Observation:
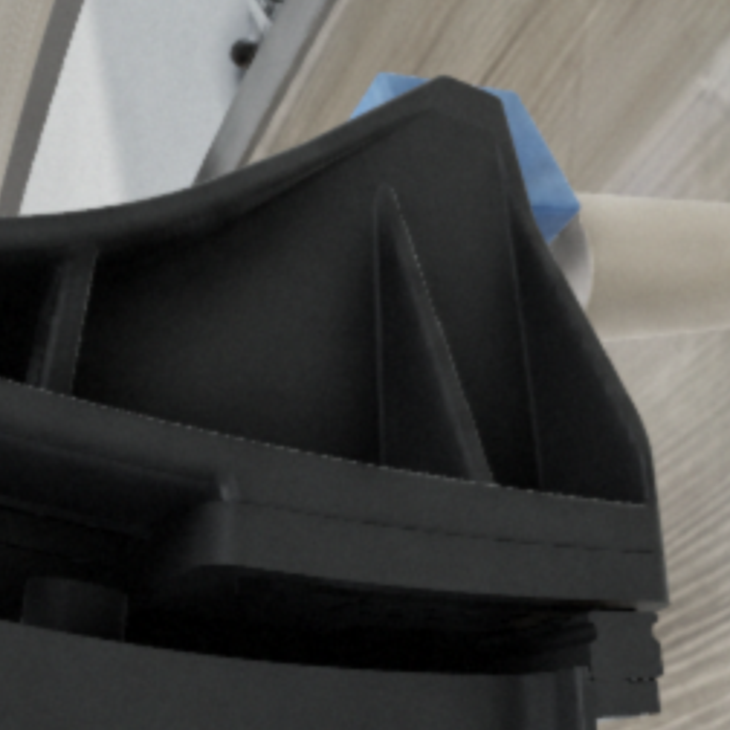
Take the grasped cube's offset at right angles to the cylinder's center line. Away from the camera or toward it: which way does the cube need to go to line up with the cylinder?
away
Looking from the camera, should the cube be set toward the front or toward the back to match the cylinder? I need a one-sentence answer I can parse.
It should be set toward the back.
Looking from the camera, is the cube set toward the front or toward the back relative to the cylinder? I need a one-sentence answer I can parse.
It is set toward the front.
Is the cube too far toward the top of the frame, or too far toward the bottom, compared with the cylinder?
Too far toward the top
